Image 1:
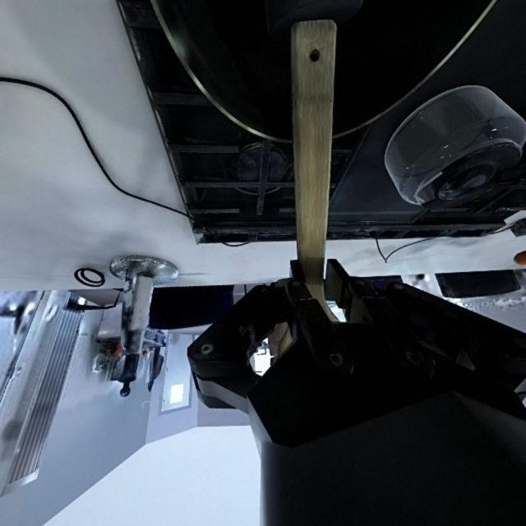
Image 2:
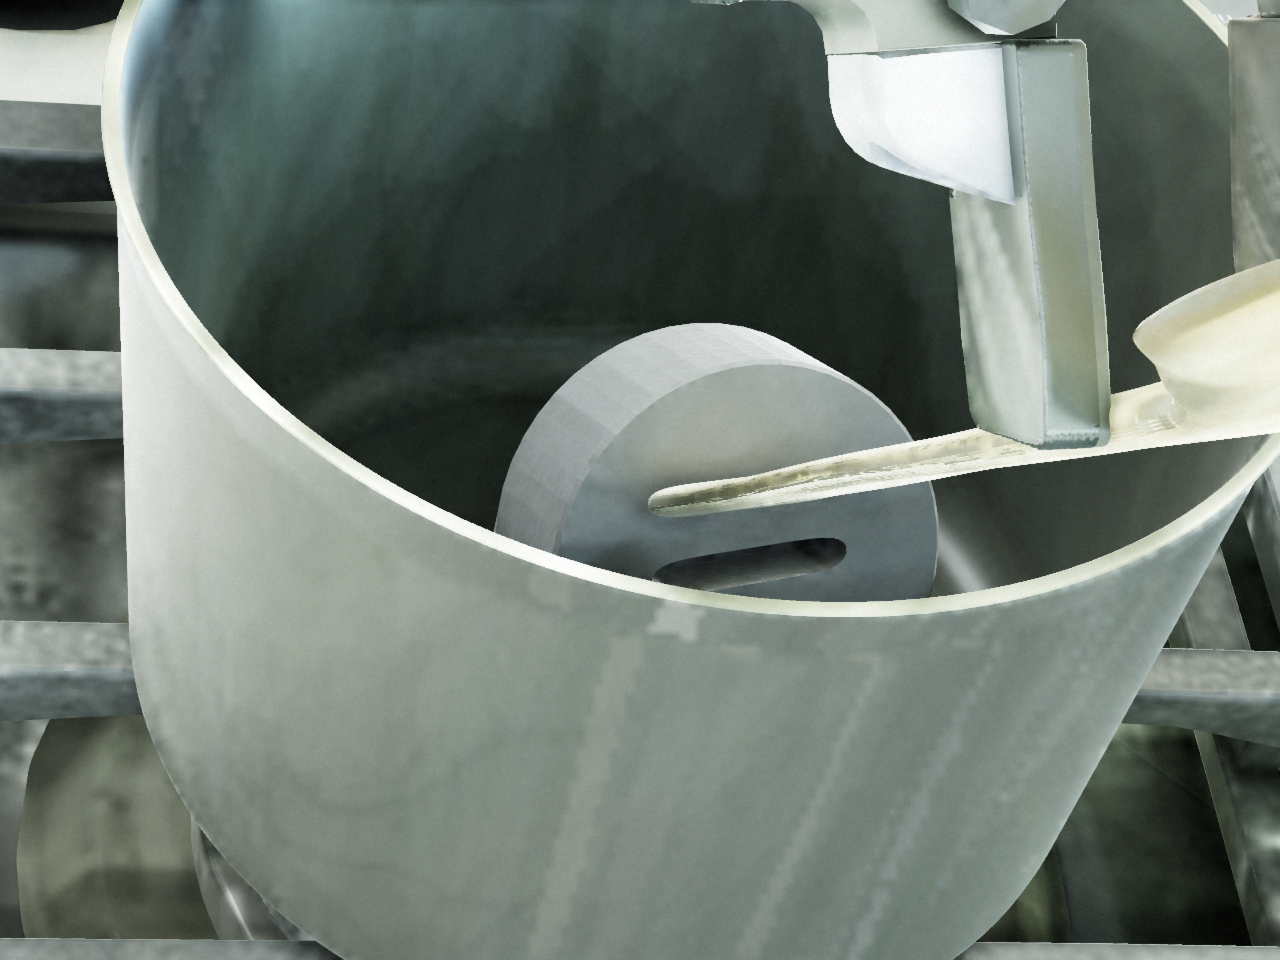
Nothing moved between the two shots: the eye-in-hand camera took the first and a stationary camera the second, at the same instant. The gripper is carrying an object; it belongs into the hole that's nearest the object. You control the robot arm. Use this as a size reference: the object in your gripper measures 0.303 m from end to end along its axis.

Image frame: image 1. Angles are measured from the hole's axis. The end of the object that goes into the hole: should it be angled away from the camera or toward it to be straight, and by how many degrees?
Toward the camera, 21.3°
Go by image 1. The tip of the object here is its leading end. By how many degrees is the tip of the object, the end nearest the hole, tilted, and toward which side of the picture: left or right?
1.7° to the right
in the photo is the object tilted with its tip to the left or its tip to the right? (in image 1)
right
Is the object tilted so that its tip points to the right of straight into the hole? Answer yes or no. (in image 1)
yes
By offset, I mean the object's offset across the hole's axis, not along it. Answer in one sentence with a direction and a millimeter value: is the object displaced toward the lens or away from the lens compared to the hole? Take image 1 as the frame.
It is displaced 12 mm toward the lens.
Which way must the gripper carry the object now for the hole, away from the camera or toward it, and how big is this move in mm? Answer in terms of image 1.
Away from the camera, 12 mm.
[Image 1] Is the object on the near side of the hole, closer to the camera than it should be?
Yes
